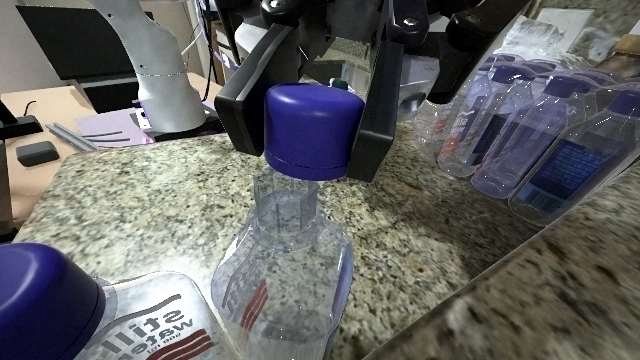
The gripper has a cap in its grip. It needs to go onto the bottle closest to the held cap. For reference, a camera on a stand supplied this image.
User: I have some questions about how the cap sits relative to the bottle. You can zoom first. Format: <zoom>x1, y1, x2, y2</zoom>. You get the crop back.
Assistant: <zoom>200, 70, 370, 240</zoom>
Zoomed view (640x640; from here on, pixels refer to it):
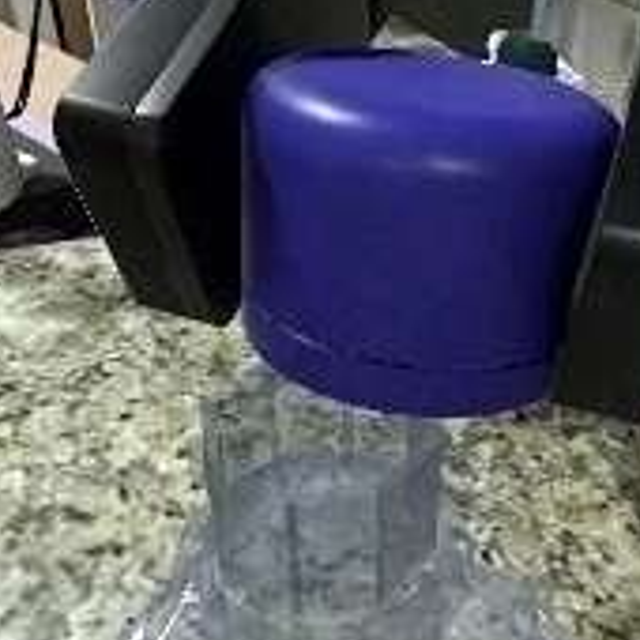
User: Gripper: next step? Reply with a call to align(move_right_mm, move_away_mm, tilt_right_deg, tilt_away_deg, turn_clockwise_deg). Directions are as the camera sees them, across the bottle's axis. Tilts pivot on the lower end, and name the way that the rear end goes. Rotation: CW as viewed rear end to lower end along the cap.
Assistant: align(-8.5, 1.7, -4, -6, 0)
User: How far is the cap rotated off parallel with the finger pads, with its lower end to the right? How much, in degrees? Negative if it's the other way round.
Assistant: 1
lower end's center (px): [414, 328]
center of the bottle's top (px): [320, 419]
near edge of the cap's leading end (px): [425, 420]
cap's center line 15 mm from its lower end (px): [435, 155]
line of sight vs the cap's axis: 64°
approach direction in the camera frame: [-0.07, 0.78, 0.62]
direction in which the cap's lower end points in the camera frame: [-0.13, 0.84, 0.53]
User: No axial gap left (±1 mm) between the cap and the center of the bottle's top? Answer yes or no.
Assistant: no
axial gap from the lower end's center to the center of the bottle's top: 12 mm
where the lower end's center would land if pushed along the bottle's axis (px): [410, 430]
